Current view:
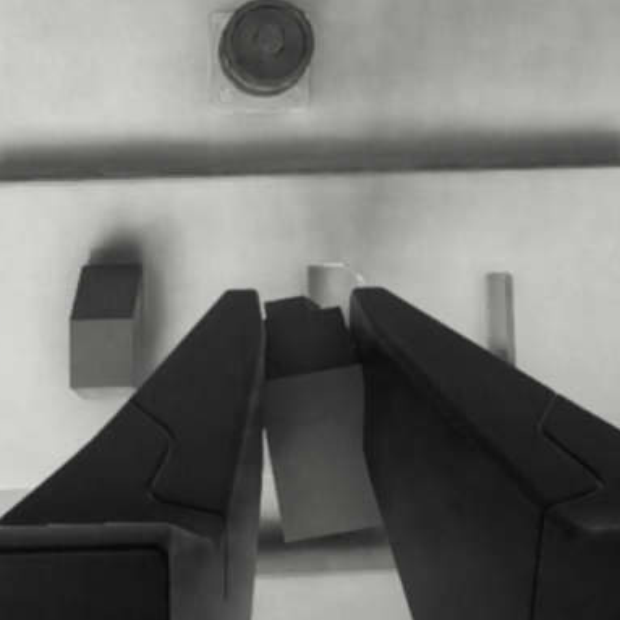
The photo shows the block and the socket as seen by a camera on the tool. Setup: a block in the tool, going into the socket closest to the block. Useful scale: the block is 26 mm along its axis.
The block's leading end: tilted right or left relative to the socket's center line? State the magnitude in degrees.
0°
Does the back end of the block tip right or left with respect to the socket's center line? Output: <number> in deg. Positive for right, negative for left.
0
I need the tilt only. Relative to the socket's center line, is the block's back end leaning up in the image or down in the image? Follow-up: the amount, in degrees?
Down, 14°
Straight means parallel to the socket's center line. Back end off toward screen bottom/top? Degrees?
Toward screen bottom, 14°
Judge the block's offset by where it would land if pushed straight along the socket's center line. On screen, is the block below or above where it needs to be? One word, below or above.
below
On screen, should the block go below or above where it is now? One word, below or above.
above
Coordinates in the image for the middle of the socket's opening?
(337, 320)
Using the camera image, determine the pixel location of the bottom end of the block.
(299, 349)
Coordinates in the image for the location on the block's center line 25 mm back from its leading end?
(321, 450)
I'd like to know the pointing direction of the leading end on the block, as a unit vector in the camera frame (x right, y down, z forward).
[-0.04, -0.19, 0.98]
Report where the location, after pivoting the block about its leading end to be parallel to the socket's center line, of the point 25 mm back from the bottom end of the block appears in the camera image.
(320, 400)
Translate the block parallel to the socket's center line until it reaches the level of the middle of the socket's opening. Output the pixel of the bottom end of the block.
(289, 325)
